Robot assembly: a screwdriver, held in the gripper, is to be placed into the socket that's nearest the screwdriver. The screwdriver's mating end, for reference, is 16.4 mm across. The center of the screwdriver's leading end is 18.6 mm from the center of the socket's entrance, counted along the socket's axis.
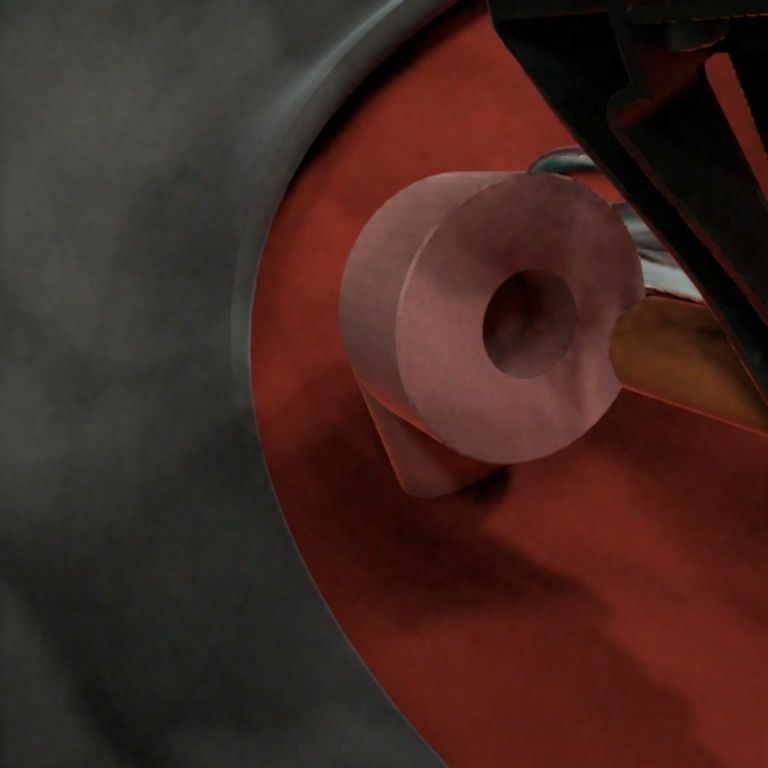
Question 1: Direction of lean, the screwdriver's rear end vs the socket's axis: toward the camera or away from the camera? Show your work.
Leading end at [621, 337]
10 mm back along its center line: [675, 352]
If it were straight, that would be at [662, 348]
The difference has a component of 15.5 px away from the camera
At about 4.64 px/mm, that's 15.5 / 4.64 = 3.3 mm
Its rear end leans asin(3.3 / 10) = 19° that way, so its leading end points toward the camera
Answer: Away
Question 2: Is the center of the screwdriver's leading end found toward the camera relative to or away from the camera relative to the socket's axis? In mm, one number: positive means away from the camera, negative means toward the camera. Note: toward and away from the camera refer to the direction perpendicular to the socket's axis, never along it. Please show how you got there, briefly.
Leading end at [621, 337], socket at [530, 324]
Gap along the axis ≈ 18.6 mm
Pushed straight in, it lands at [555, 319]
Its miss has a component of 22.5 px away from the camera
Scale that way ≈ 4.3 px/mm
Offset = 22.5 / 4.3 = 5.2 mm
Answer: 5.2
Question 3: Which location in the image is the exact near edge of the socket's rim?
[484, 311]
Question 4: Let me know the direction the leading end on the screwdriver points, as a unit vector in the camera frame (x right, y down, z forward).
[-0.67, -0.28, 0.68]
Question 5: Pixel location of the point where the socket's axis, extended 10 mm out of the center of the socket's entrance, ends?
[562, 333]
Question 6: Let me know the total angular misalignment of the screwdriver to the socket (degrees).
20
